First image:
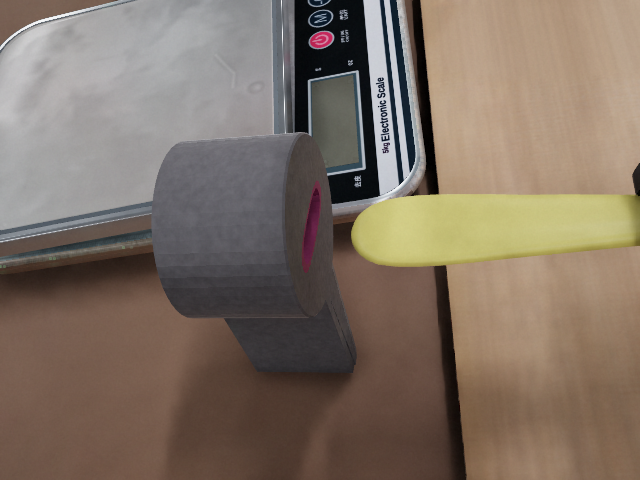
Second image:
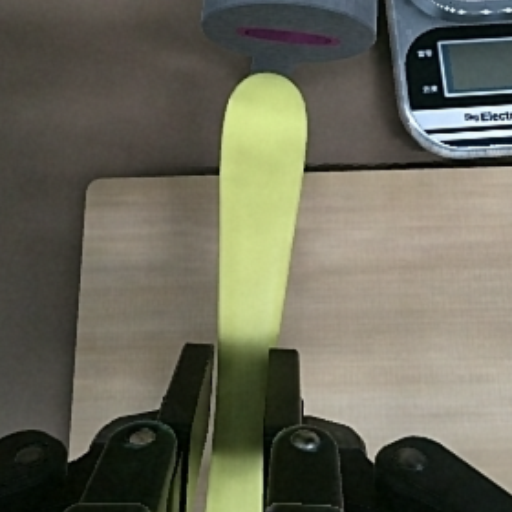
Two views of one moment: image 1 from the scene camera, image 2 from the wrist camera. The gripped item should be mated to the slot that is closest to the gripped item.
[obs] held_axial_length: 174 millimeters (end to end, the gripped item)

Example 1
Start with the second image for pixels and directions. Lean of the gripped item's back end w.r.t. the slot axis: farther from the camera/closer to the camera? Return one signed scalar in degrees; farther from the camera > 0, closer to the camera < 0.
-1
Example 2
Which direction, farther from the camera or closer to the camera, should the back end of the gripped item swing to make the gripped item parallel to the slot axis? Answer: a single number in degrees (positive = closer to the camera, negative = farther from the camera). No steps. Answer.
-1
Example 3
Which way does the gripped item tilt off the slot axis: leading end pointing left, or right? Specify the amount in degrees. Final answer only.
0 deg
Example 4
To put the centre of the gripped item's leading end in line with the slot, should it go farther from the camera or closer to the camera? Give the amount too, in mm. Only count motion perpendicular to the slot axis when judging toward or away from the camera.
2 mm farther
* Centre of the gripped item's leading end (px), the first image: [351, 232]
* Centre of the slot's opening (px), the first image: [312, 224]
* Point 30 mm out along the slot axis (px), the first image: [419, 220]
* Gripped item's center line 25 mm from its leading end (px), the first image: [445, 229]
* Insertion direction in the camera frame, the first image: [-0.97, 0.03, 0.25]
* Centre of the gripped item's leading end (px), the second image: [270, 73]
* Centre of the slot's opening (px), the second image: [288, 36]
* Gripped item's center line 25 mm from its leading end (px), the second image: [262, 160]
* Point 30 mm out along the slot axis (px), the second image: [280, 137]
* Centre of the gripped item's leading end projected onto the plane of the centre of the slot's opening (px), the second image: [273, 33]
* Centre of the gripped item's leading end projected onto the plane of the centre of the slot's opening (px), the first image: [308, 234]
